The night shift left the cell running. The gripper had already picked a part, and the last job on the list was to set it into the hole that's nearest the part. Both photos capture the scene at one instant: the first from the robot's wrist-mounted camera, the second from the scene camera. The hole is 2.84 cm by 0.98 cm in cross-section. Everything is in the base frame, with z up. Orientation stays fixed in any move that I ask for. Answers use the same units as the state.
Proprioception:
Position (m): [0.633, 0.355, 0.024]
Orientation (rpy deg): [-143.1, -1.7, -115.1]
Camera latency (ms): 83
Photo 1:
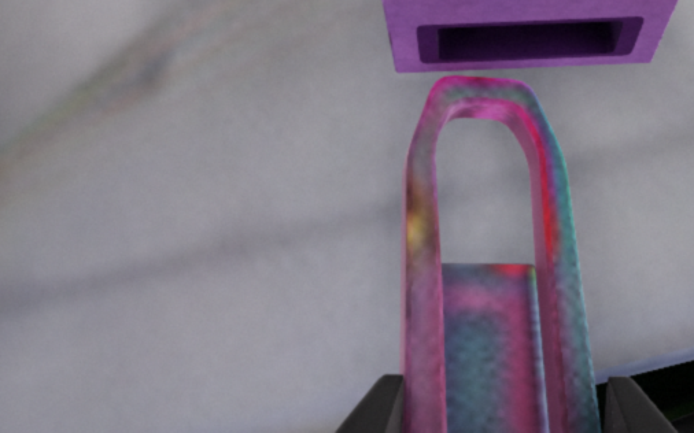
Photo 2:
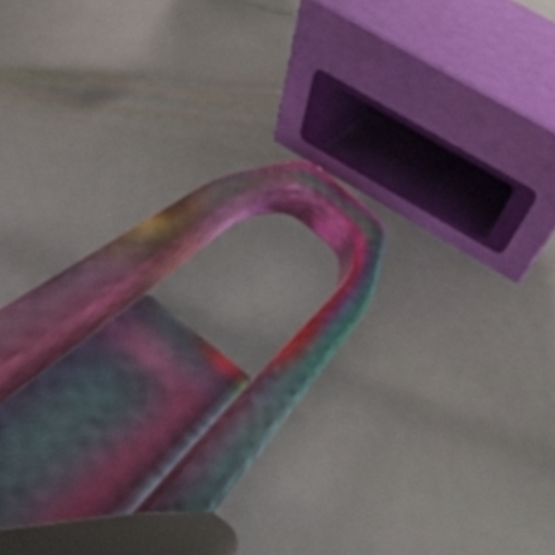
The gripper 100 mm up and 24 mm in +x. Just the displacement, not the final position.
[0.024, 0.000, 0.100]
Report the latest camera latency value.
83 ms
